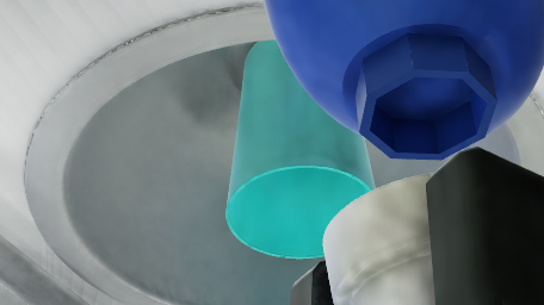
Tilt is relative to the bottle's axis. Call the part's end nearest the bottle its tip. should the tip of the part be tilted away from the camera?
yes
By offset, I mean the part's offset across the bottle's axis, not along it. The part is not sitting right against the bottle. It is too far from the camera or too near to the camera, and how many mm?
Too near to the camera, by 4.3 mm.
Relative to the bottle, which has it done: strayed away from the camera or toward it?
toward
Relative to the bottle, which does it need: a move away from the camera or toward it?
away
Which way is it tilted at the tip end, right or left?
left
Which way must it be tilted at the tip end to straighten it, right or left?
right
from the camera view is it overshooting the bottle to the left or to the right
to the left
